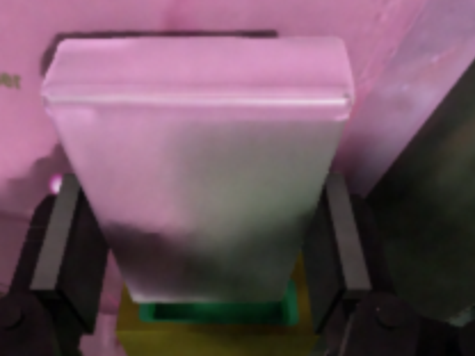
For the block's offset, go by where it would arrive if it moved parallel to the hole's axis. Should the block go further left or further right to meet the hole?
right
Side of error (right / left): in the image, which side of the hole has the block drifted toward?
Left
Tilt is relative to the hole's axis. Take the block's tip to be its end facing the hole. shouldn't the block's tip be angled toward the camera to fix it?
yes
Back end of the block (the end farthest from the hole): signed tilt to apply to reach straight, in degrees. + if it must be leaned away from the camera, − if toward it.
4°
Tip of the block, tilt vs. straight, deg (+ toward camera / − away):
-4°
